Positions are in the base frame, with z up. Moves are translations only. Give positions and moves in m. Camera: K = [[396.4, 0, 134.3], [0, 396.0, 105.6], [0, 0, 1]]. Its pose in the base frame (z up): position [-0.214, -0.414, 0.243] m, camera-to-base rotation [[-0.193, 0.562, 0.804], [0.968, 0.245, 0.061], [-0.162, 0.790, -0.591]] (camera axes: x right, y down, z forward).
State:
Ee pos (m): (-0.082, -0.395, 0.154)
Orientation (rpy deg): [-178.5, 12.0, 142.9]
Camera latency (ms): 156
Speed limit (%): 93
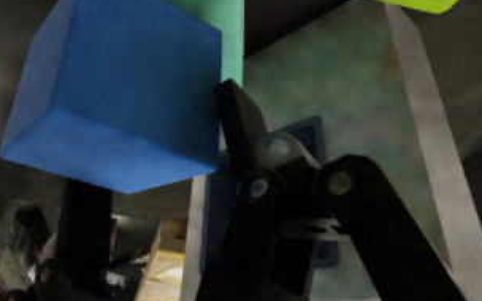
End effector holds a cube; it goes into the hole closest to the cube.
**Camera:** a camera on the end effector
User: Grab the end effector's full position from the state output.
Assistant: (-0.082, -0.395, 0.154)

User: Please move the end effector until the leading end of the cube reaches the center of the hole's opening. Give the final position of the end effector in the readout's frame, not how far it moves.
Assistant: (-0.049, -0.344, 0.163)
